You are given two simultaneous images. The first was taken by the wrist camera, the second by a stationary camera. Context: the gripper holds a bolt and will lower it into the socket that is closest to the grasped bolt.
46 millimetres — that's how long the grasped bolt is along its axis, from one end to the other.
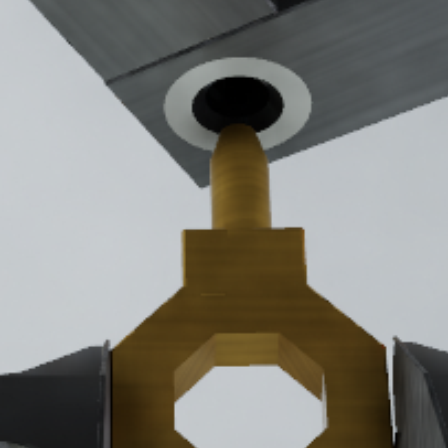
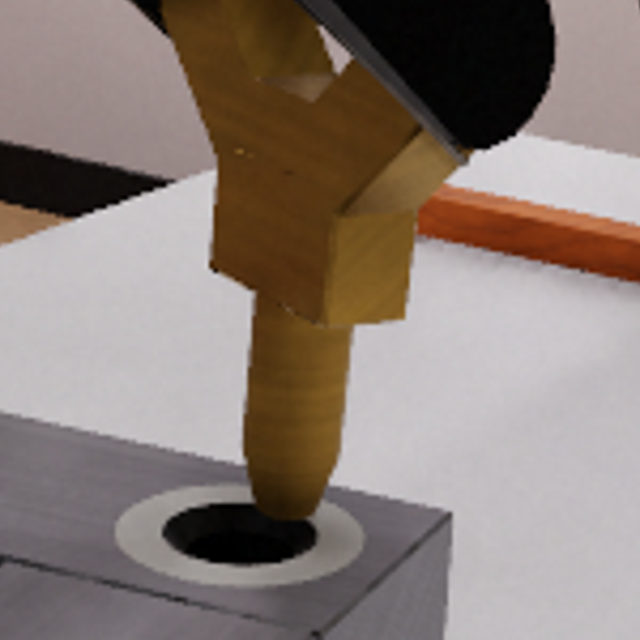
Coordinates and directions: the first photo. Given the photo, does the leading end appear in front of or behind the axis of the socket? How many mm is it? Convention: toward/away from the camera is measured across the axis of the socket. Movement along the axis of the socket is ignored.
3.3 mm behind
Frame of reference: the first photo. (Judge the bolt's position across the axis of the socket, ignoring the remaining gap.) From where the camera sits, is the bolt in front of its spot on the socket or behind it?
behind
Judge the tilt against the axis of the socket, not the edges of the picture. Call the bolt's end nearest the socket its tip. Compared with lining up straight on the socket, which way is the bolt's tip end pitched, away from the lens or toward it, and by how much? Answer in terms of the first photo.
Toward the lens, 4°
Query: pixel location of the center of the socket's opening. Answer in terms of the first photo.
[237, 106]
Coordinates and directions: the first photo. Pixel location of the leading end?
[237, 132]
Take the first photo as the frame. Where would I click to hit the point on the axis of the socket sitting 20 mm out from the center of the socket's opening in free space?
[246, 265]
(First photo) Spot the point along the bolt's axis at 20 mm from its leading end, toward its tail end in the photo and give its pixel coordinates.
[244, 300]
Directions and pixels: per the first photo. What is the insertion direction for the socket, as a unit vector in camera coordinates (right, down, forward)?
[-0.02, -0.70, 0.71]
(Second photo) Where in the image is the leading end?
[285, 511]
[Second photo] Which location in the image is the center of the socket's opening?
[240, 533]
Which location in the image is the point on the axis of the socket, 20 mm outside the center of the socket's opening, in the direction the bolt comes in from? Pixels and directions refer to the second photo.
[248, 207]
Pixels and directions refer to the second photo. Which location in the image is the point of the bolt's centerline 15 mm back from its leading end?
[308, 270]
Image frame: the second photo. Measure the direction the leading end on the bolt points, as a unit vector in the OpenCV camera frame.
[-0.12, 0.88, 0.45]
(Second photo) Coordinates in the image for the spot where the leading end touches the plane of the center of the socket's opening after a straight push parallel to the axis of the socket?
[284, 522]
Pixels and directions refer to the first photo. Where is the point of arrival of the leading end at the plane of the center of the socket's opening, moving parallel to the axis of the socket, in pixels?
[237, 126]
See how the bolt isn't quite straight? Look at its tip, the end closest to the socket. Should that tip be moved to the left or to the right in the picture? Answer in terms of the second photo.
Right
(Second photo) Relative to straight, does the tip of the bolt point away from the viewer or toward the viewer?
toward
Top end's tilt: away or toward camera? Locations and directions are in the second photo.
away
